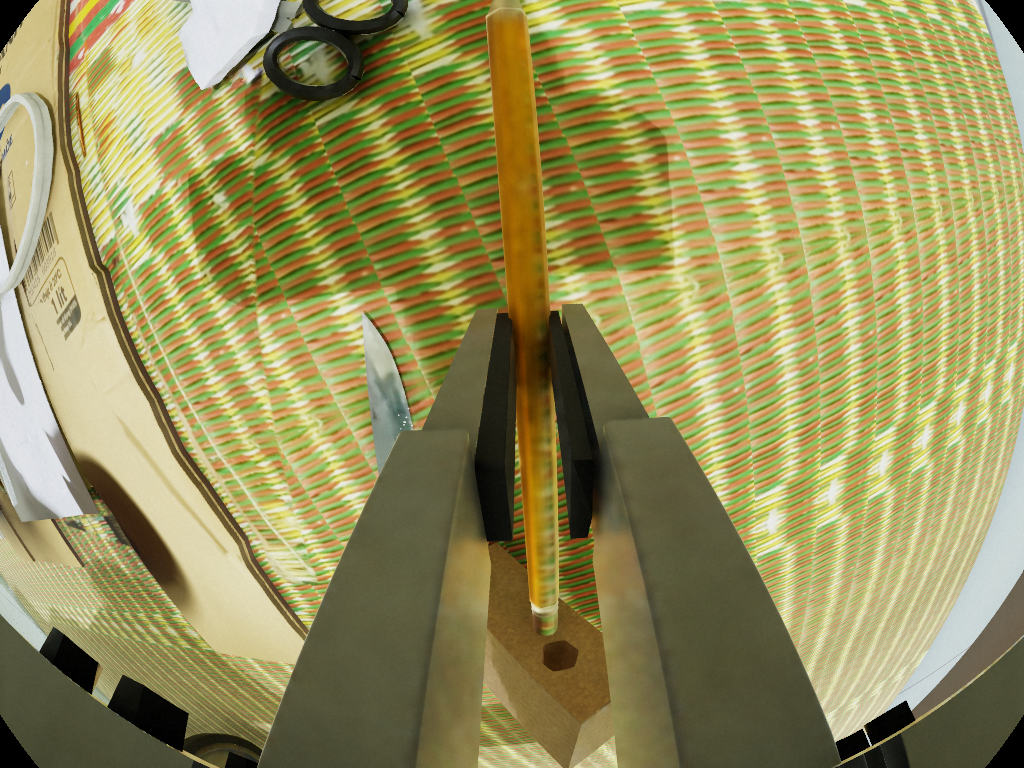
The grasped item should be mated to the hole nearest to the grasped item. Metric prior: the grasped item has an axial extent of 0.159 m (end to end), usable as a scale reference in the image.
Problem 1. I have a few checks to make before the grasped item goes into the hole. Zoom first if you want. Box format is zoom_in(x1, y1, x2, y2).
zoom_in(440, 510, 650, 720)
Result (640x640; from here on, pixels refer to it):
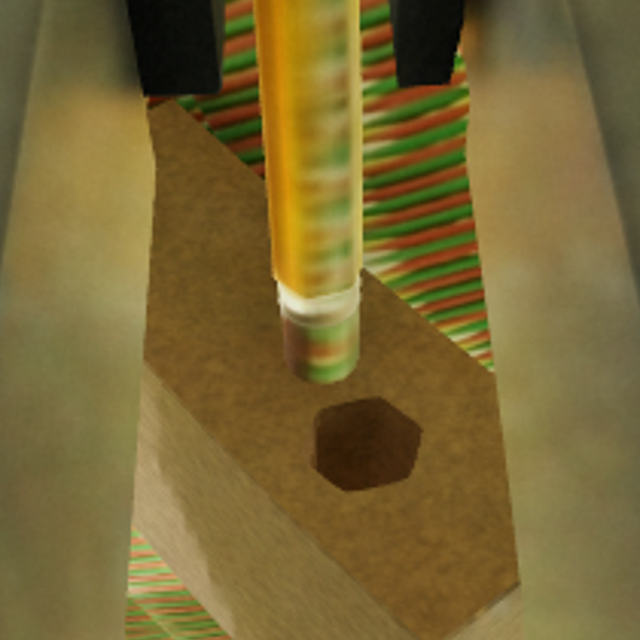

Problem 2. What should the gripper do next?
Tilt the grasped item's rear end 3 deg right, pivoting on its leading end. Shift the grasped item 0.0048 m right and 0.0058 m away from the camera. Then guide it straight in.
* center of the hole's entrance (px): [362, 443]
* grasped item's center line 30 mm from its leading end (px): [313, 137]
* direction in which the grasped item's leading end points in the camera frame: [0.07, 0.94, 0.32]
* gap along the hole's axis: 0.0233 m
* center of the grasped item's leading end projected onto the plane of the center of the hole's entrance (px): [314, 483]
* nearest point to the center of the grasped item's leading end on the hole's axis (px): [376, 318]
